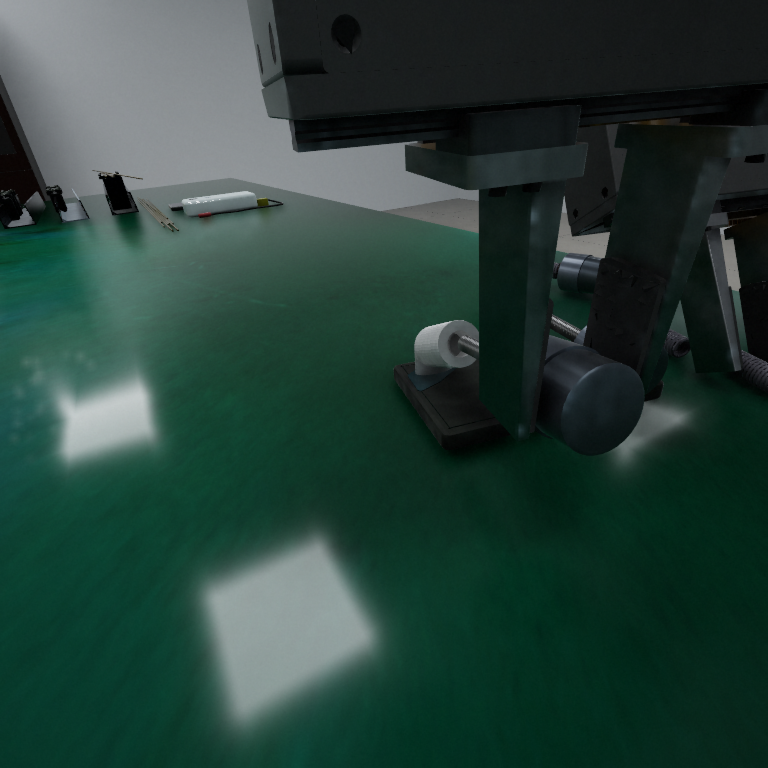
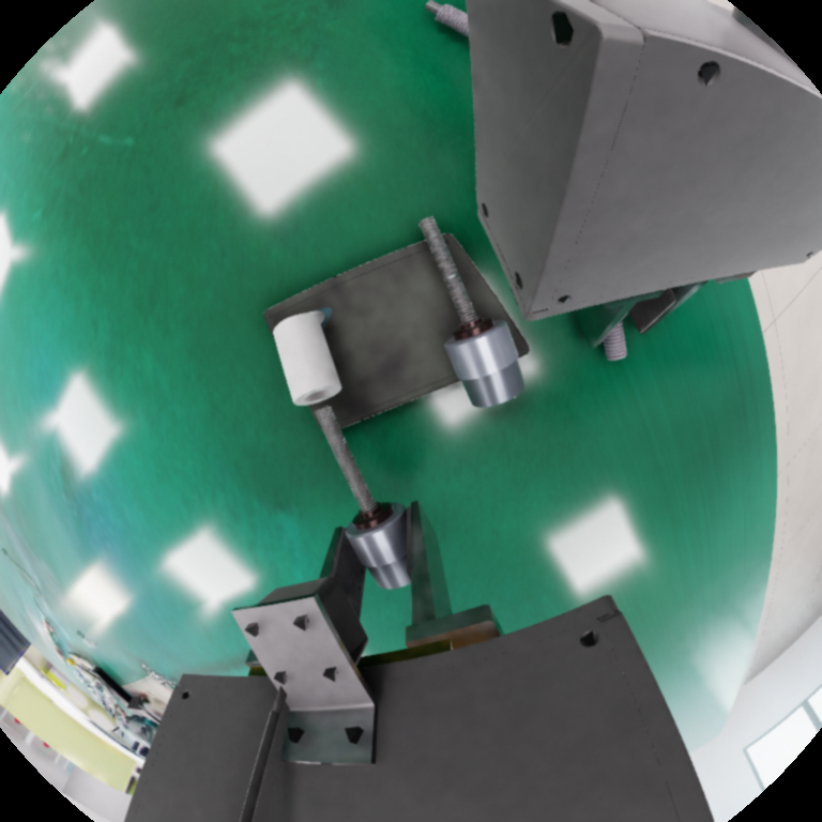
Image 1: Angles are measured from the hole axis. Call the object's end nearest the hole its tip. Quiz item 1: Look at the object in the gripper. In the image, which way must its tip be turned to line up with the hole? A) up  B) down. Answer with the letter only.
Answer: B
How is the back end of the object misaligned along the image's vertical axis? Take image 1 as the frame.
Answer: Tilted down
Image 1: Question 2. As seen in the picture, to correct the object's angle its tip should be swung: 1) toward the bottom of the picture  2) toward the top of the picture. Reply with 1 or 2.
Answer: 1
